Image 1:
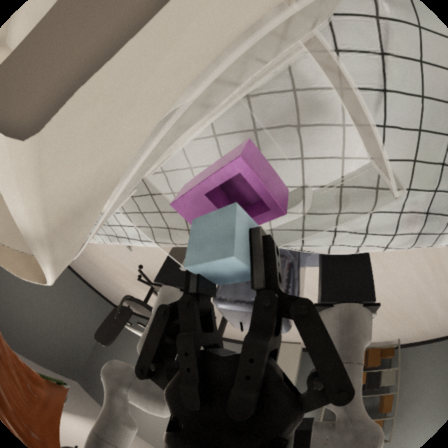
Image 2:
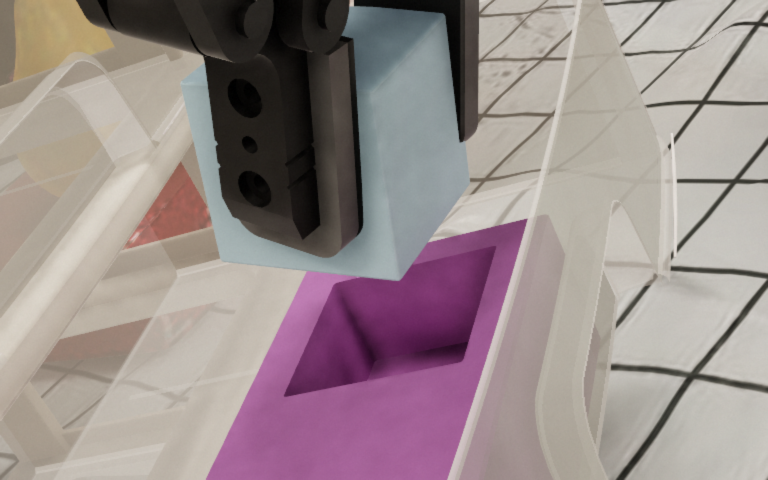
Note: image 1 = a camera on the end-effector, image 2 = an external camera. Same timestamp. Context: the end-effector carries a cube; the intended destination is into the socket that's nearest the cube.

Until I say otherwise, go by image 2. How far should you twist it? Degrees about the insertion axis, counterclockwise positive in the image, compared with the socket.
+9
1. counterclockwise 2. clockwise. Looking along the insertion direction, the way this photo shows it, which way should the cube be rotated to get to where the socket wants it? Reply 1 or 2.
1
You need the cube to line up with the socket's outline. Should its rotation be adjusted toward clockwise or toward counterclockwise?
It should be adjusted toward counterclockwise.
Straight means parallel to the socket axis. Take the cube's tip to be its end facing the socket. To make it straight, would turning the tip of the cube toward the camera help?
Yes
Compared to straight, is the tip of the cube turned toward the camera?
No
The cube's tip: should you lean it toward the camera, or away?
toward
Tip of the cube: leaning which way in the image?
Left
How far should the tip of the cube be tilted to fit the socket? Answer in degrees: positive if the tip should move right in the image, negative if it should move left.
+15°
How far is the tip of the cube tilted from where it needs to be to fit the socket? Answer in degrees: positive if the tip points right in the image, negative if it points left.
-15°
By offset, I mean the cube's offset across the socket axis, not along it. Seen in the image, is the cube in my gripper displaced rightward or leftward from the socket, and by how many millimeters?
Rightward, 0.8 mm
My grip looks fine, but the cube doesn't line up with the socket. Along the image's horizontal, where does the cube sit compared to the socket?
To the right of it.
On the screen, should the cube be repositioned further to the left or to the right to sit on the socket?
It should be repositioned further to the left.
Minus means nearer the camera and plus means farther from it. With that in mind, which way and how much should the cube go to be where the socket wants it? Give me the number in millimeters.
+1.5 mm
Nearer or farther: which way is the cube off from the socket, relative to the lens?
Nearer
